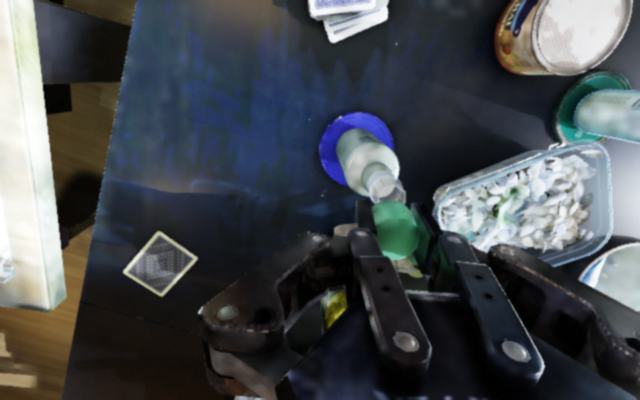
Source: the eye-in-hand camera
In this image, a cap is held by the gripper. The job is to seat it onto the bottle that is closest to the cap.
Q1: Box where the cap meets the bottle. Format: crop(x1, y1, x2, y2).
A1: crop(310, 160, 410, 260)
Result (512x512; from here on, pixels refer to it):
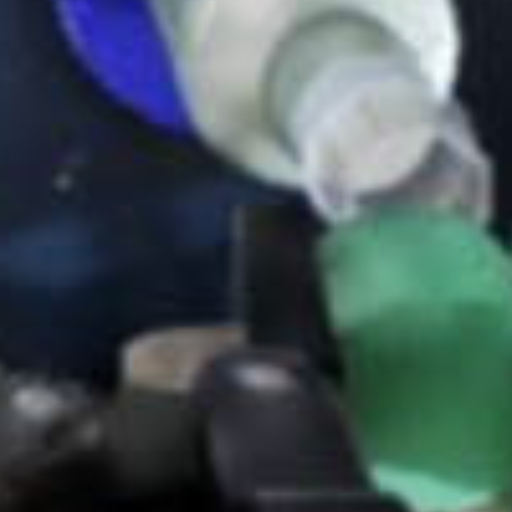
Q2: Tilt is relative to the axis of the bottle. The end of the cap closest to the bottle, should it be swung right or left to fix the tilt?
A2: It should be swung left.
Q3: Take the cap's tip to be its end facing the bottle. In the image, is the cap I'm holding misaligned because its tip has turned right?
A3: Yes
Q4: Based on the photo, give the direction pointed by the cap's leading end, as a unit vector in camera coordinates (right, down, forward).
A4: [0.06, -0.41, 0.91]
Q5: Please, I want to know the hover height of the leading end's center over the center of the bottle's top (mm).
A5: 36.1
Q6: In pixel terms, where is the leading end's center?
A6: (401, 308)
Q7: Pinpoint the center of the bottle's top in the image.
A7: (416, 199)
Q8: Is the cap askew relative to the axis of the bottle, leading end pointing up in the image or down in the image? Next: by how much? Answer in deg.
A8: 2.0° up
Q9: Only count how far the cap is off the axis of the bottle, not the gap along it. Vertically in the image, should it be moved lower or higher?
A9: Lower
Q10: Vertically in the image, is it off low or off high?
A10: High
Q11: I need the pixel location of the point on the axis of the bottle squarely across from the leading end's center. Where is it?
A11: (502, 322)
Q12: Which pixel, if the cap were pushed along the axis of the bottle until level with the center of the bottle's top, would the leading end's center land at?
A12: (332, 186)
